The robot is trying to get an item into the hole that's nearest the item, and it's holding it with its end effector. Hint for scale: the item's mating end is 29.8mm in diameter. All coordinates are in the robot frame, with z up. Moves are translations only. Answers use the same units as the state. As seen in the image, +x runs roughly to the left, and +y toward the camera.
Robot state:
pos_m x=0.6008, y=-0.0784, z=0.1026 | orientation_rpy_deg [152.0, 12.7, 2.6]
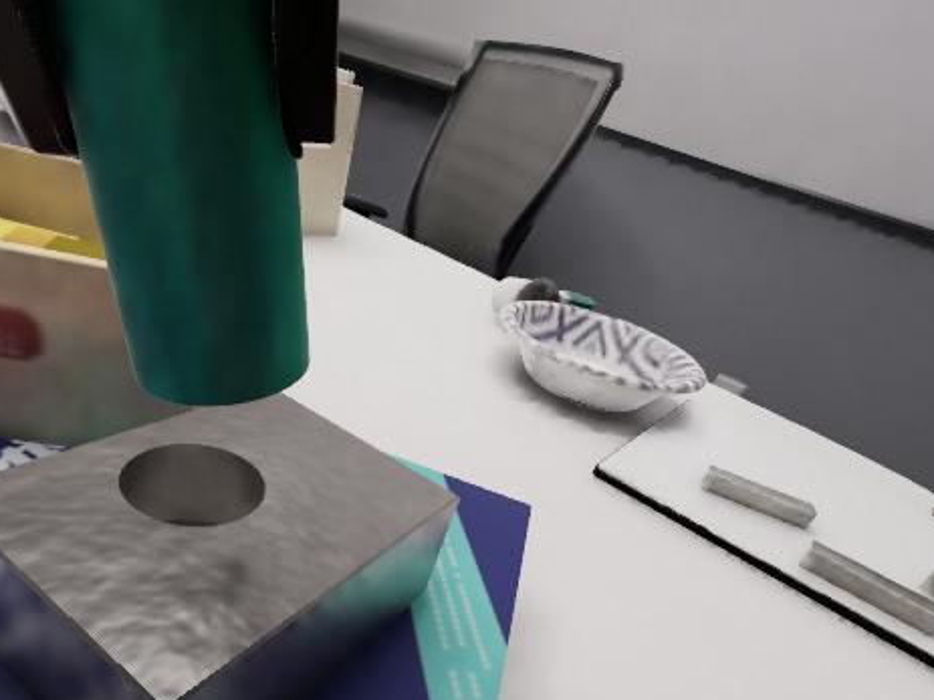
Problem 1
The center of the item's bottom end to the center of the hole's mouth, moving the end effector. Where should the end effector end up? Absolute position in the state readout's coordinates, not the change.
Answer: x=0.6064, y=-0.0948, z=0.0653
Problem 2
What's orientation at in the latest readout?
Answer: [152.0, 12.7, 2.6]
